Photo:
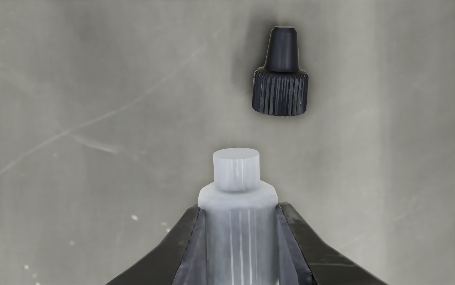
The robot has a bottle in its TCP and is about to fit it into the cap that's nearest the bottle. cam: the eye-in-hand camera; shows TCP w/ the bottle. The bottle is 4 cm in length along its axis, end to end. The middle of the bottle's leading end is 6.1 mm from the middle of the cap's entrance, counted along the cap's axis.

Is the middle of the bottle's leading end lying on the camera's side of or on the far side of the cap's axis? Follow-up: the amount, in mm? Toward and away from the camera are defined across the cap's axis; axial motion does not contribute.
camera's side, 22.6 mm

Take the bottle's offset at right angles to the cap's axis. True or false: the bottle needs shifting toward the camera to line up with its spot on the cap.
False

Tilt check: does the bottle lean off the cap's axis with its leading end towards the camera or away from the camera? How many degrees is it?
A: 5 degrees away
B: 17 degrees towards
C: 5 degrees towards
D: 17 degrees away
A

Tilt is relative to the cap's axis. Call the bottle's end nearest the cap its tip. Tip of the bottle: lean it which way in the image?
Right

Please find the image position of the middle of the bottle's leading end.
(236, 153)

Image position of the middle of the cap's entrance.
(278, 109)

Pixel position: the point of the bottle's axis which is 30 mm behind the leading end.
(239, 261)

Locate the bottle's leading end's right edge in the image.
(259, 152)

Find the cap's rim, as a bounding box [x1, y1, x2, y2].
[256, 103, 301, 115]

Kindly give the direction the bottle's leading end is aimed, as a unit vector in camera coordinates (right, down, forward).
[-0.04, -0.97, -0.23]

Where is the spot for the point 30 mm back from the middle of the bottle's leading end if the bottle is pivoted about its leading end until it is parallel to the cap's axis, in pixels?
(231, 256)

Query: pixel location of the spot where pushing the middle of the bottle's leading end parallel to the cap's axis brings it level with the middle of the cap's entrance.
(237, 130)
